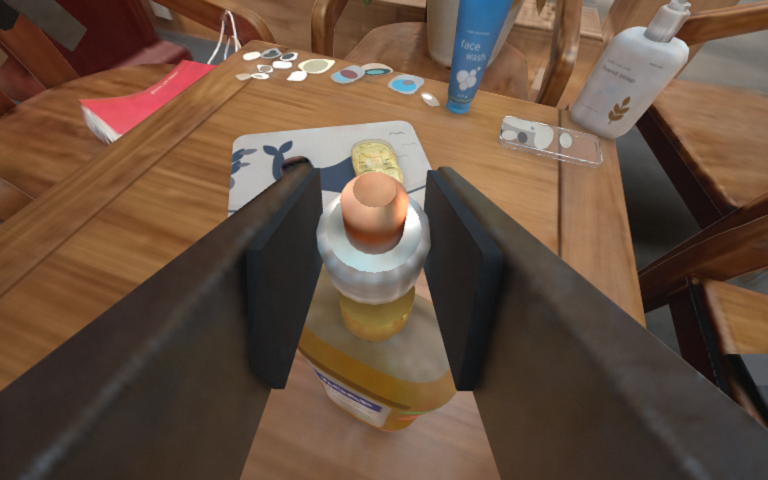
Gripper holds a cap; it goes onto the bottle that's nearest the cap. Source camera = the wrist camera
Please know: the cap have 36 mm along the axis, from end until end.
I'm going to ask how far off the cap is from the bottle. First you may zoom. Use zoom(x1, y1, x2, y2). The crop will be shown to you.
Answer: zoom(190, 120, 480, 410)
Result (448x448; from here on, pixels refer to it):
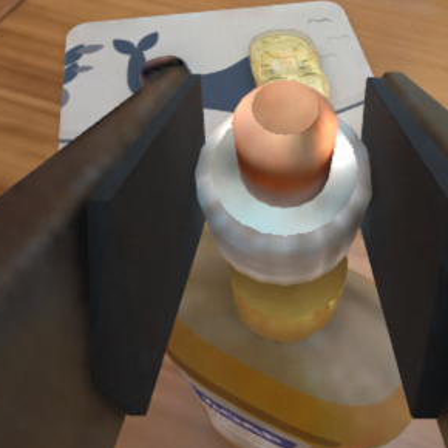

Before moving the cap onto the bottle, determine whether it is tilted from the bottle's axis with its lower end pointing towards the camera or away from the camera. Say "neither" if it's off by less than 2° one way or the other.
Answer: away

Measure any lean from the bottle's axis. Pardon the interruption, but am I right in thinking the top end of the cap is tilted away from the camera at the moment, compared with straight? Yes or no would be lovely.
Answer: No

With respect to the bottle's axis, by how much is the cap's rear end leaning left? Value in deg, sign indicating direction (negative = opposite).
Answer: 0.6

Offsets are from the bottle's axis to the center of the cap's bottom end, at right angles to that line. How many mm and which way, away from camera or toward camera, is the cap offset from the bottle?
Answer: 7.6 mm away from the camera.
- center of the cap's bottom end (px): (284, 211)
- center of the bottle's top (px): (288, 260)
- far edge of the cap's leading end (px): (287, 147)
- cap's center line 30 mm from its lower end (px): (285, 131)
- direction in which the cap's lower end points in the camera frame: [-0.03, 0.45, 0.89]
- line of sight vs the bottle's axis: 25.6°
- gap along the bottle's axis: 7.1 mm
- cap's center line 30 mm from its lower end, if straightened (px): (288, 110)
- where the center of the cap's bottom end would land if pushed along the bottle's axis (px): (283, 228)
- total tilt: 7.8°
